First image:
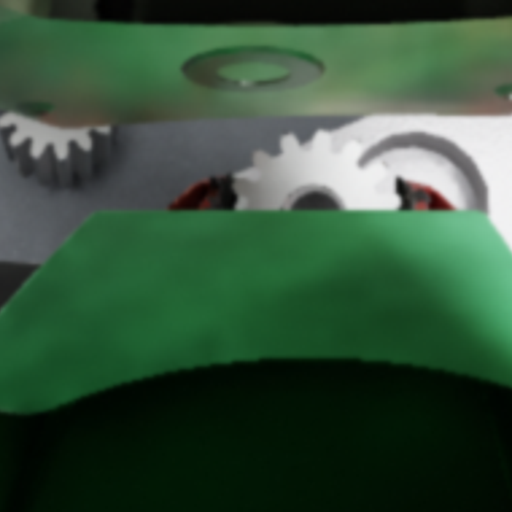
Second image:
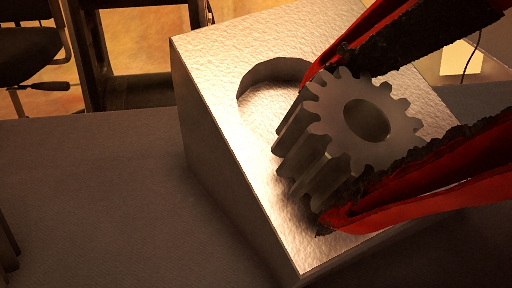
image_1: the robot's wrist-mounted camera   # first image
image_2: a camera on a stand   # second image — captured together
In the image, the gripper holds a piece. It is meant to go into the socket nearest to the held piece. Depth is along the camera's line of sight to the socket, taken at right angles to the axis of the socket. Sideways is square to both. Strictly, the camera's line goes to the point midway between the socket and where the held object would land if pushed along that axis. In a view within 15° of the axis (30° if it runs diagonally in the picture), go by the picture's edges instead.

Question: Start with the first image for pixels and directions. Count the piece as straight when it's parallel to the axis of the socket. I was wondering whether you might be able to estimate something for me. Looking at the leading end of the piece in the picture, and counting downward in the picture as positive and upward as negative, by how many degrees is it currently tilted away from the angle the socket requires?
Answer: -11°

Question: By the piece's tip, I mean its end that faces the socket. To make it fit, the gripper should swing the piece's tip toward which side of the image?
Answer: Right

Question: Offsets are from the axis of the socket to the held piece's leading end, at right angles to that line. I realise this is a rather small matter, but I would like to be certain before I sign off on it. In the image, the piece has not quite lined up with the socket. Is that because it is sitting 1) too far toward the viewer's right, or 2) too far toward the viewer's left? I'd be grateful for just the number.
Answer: 2

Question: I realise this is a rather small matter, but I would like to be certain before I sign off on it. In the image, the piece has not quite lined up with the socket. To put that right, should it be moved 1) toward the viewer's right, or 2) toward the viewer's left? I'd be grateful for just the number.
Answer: 1

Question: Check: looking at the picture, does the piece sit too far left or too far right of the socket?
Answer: Too far left

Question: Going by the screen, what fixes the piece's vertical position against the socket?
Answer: Bring it higher

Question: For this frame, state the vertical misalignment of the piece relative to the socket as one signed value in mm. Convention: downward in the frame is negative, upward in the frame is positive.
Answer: -6.5 mm

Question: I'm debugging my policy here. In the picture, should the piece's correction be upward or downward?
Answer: Upward
